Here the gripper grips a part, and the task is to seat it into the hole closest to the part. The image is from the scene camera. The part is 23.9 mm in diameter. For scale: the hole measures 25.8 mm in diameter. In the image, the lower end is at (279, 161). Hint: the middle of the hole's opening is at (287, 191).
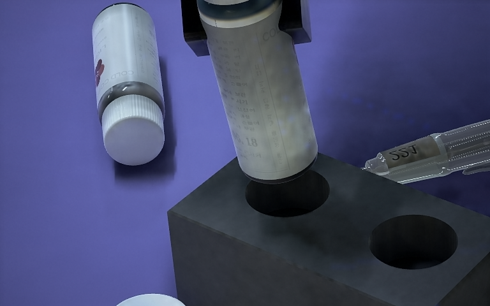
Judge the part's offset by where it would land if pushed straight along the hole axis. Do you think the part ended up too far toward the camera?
Yes

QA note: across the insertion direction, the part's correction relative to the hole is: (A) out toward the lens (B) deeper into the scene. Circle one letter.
B

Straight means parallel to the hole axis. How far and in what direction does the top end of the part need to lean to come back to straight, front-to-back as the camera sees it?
3° away from the camera

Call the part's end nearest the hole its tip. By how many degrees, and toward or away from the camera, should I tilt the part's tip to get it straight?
3 degrees, toward the camera.

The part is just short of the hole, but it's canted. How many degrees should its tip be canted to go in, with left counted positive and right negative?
+8°

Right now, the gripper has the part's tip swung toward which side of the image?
Right

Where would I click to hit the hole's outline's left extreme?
(244, 194)

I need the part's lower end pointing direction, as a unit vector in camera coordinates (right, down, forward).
[0.20, 0.77, 0.61]

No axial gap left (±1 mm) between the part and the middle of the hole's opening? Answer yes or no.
No

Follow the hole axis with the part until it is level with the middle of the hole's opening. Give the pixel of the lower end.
(282, 196)

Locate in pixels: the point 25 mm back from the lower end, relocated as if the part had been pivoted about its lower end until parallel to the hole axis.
(274, 90)

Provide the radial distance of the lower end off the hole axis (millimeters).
3.0
